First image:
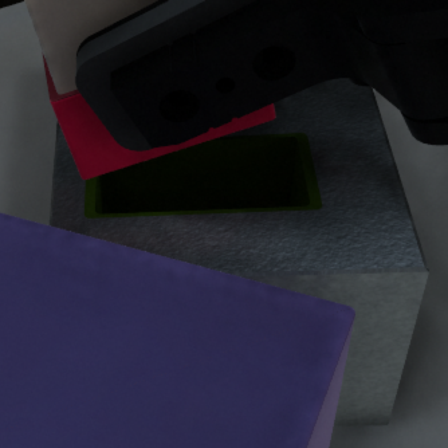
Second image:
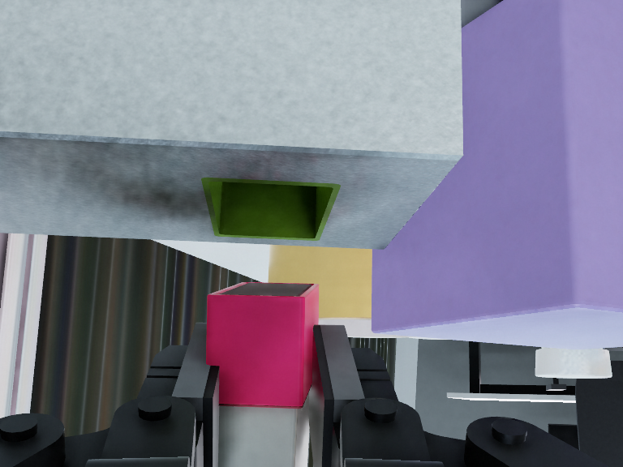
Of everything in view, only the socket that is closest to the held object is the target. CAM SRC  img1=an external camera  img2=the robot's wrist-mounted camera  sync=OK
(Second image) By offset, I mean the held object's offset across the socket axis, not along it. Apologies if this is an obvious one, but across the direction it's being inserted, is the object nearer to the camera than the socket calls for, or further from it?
further
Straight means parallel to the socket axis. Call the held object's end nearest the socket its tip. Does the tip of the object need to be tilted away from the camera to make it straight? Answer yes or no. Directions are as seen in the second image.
yes
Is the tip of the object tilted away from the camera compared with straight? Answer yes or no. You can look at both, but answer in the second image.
no
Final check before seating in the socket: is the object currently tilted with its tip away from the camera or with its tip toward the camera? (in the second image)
It is tilted with its tip 13° toward the camera.
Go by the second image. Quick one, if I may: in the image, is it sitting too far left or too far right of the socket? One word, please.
right
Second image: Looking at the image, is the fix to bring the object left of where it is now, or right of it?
The fix is to bring it left.
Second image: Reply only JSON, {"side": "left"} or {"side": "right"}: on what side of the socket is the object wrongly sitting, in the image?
{"side": "right"}
